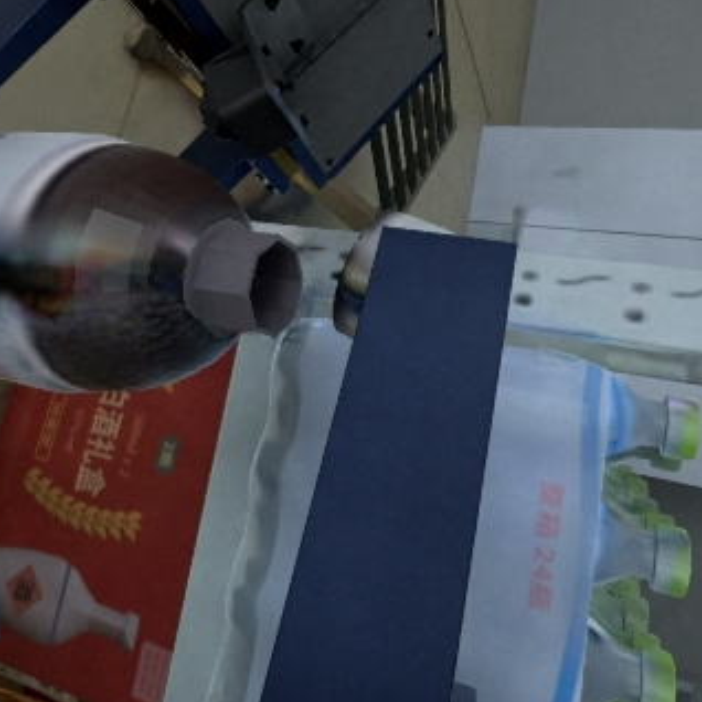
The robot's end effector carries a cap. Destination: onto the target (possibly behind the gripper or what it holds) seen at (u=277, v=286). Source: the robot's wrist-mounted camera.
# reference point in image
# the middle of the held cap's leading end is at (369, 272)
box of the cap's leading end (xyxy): [332, 208, 401, 334]
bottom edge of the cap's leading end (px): (344, 334)
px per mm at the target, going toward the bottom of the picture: 4.0
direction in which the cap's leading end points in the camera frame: [-0.87, -0.37, 0.33]
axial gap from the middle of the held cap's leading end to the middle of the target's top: 24 mm
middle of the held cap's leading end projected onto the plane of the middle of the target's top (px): (281, 262)
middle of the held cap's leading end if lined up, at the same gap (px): (365, 298)
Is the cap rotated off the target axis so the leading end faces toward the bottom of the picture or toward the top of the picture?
up
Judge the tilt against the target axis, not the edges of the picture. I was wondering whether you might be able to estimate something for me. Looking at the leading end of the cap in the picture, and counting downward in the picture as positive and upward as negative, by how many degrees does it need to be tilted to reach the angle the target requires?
+16°
